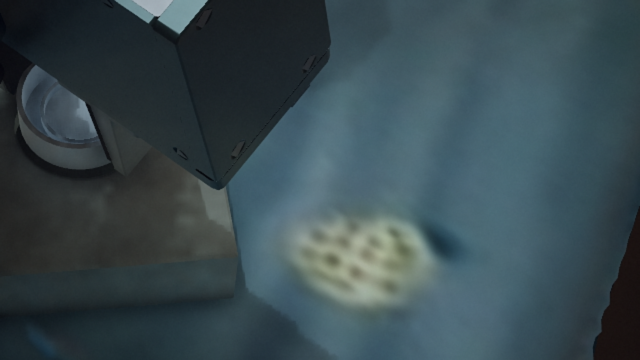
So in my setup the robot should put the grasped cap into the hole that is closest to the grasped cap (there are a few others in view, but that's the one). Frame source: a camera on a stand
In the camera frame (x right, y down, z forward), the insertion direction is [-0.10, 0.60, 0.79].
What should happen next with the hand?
Tilt the grasped cap's top 4 degrees to the right and 7 degrees away from the viewer, pivoting on its bottom. Move the grasped cap 0.7 mm toward the viewer. Then push it straight in.
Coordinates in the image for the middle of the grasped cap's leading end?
(81, 118)
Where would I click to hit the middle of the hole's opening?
(79, 127)
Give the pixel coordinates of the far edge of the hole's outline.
(80, 77)
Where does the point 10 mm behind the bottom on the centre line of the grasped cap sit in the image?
(79, 98)
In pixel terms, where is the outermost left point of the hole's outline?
(14, 125)
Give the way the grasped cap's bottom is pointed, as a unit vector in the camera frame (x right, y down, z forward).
[-0.04, 0.50, 0.86]
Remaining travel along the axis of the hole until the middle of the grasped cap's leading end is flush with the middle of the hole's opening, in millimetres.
3.4 mm
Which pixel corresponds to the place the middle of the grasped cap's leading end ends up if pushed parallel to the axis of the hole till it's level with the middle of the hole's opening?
(81, 125)
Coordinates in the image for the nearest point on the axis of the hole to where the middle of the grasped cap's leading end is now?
(79, 119)
